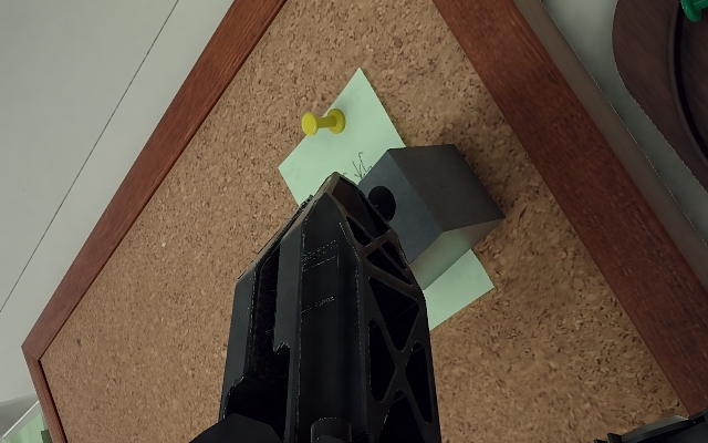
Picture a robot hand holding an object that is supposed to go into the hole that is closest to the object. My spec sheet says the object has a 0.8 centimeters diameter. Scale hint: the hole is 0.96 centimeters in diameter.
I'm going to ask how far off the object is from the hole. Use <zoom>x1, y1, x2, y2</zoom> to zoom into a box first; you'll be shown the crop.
<zoom>340, 150, 460, 270</zoom>
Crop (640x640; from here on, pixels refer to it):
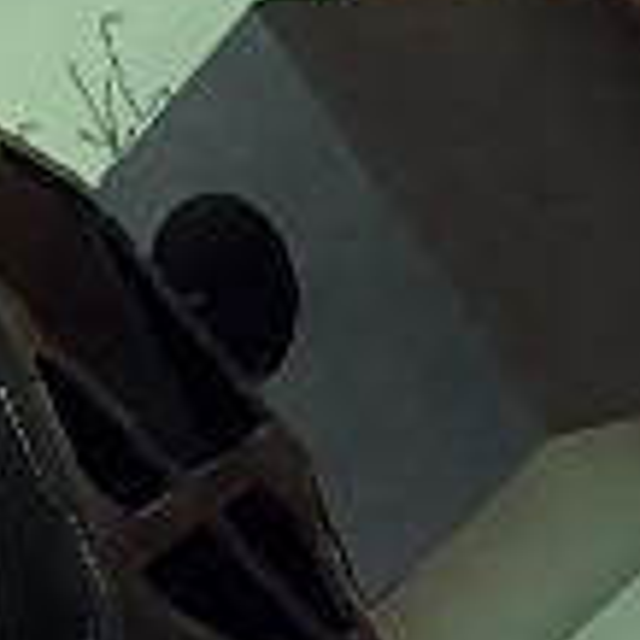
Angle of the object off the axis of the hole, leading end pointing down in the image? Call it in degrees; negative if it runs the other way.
-3
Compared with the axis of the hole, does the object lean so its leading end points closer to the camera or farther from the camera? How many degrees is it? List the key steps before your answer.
If it were straight, the object would be seen about 43° from end-on
It's seen about 34° from end-on
Its rear end leans 43 - 34 = 9° closer to the camera, so its leading end points farther from the camera
Answer: farther, 9°
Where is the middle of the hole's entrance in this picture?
(220, 293)
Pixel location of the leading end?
(204, 296)
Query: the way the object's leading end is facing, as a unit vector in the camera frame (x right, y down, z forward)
[0.57, -0.15, 0.81]
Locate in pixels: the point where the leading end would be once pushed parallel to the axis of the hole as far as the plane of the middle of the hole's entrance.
(218, 294)
